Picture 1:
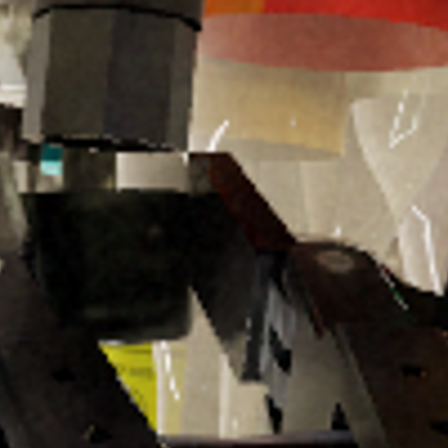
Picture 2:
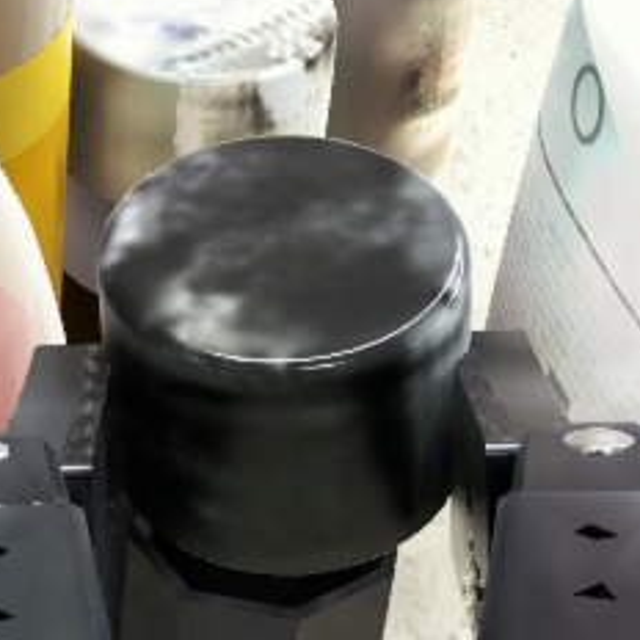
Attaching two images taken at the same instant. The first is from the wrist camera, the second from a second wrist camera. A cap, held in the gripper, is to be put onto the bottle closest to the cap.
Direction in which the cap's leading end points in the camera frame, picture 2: [-0.01, 0.80, 0.60]
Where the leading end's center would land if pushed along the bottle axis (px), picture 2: (281, 506)
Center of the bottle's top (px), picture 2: (267, 509)
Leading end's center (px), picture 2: (290, 440)
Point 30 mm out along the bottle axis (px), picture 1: (87, 320)
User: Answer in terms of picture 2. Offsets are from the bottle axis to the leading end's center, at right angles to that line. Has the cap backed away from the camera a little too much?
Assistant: Yes
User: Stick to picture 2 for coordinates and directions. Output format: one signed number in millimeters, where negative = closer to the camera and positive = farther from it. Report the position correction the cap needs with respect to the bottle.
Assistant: -1
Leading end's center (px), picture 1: (89, 194)
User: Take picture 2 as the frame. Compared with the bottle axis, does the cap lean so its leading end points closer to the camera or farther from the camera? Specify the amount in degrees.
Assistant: 2.8 degrees farther
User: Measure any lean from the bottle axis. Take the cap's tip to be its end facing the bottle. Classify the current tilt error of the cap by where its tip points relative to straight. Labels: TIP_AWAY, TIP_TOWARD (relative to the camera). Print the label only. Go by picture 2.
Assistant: TIP_AWAY
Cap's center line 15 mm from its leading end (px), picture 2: (285, 322)
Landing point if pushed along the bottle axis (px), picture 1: (94, 144)
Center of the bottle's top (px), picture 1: (102, 144)
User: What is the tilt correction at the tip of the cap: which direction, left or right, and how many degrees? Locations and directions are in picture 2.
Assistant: Left, 6.7°
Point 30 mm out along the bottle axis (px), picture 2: (297, 266)
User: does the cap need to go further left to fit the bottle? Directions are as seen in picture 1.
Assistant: no
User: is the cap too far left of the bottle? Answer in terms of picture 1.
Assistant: yes
